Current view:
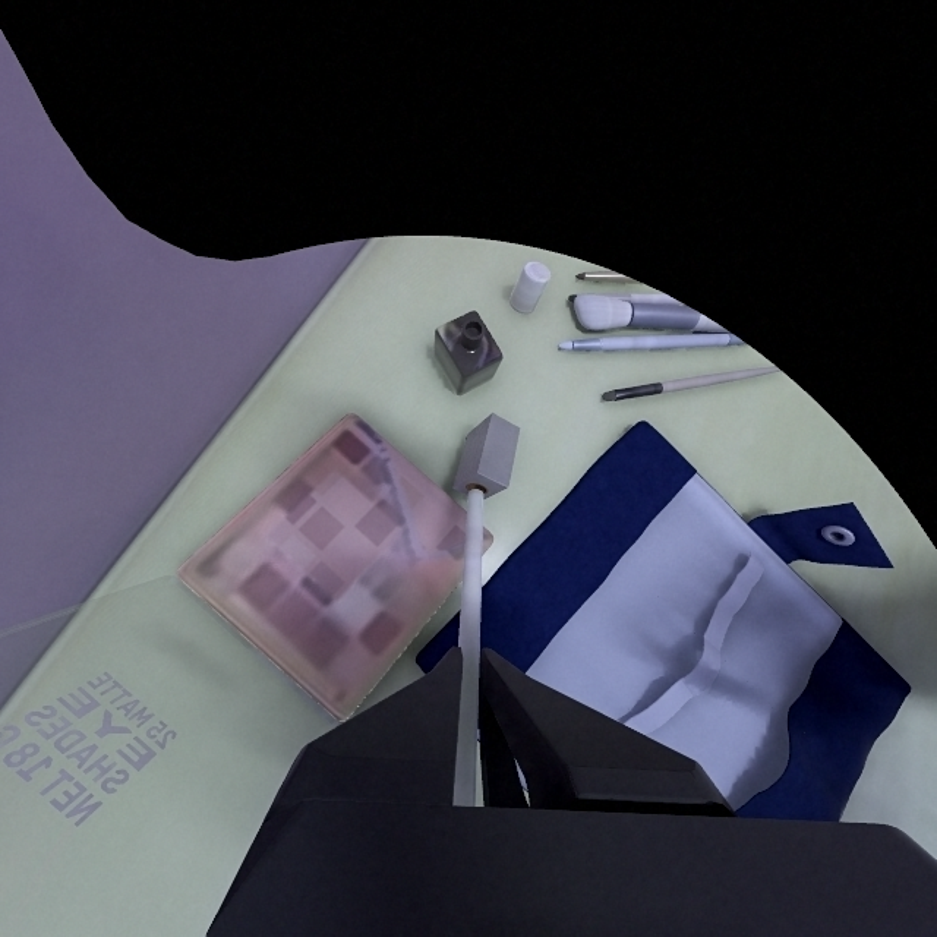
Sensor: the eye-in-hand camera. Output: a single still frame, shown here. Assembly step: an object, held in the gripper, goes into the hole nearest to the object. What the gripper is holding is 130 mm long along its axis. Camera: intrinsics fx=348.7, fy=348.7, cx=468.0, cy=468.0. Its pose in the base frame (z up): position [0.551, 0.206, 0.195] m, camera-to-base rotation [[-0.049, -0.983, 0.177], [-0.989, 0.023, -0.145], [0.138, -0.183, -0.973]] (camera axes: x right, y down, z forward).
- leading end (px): (476, 492)
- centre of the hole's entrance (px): (476, 489)
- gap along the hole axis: 3 mm
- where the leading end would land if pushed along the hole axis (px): (477, 485)
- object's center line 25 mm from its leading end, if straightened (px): (463, 542)
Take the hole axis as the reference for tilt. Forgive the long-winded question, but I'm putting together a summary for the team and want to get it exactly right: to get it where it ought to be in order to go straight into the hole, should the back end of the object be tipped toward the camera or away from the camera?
Away
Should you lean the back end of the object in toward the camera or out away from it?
away
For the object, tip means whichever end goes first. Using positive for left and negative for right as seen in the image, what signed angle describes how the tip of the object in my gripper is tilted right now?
9°
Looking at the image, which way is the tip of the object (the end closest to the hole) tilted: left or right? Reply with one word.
left
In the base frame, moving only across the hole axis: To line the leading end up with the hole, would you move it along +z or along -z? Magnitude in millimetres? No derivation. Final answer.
-z, 3 mm
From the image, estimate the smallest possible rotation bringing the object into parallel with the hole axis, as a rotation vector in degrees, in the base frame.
[-6, -13, -7]
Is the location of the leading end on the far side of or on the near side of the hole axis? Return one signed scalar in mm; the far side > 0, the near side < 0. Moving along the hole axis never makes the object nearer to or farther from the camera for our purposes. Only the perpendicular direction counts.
-4
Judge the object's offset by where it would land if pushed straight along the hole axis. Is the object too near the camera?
Yes
